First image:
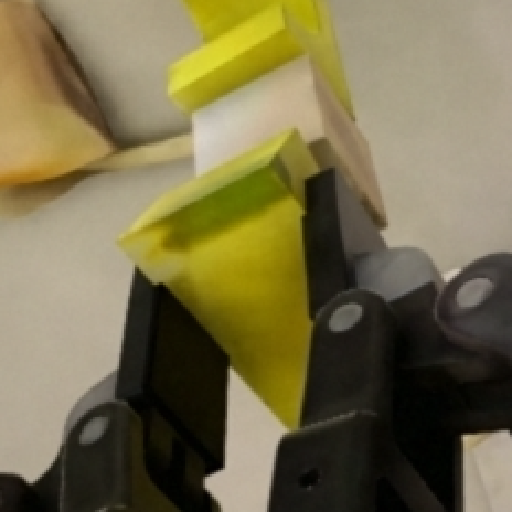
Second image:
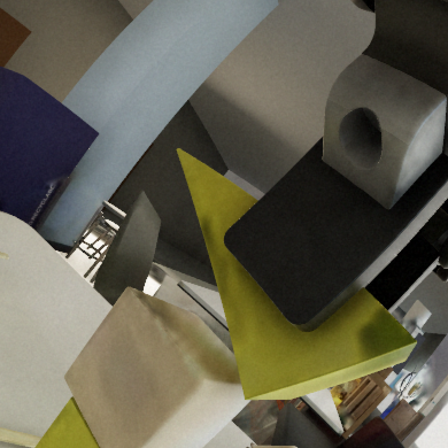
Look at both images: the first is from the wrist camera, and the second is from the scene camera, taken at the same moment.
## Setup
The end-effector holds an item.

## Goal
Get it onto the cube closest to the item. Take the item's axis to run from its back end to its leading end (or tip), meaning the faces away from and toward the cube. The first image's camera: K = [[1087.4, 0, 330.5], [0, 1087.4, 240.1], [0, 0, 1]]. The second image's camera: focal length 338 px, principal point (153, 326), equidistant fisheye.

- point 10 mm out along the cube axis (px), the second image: (229, 304)
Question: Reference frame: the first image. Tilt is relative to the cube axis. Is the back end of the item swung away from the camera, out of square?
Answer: No
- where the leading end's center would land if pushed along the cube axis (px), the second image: (192, 324)
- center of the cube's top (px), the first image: (295, 214)
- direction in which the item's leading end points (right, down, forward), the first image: [0.12, -0.30, 0.95]
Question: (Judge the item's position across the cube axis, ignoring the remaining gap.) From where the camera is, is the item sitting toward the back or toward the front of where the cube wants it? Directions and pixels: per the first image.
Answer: back
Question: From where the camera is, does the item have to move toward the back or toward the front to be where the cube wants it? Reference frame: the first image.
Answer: front
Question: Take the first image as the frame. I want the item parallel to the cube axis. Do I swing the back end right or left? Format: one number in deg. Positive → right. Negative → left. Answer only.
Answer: 11.1
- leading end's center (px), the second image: (237, 270)
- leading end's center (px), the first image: (305, 299)
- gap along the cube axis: 17 mm
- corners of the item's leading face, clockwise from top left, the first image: (161, 195), (296, 126), (445, 399), (313, 456)
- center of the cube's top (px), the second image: (200, 338)
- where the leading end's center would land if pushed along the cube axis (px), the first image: (296, 239)
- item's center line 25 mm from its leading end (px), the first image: (284, 350)
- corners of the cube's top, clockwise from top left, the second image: (125, 283), (196, 313), (265, 387), (206, 381)
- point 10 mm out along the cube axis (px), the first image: (301, 249)
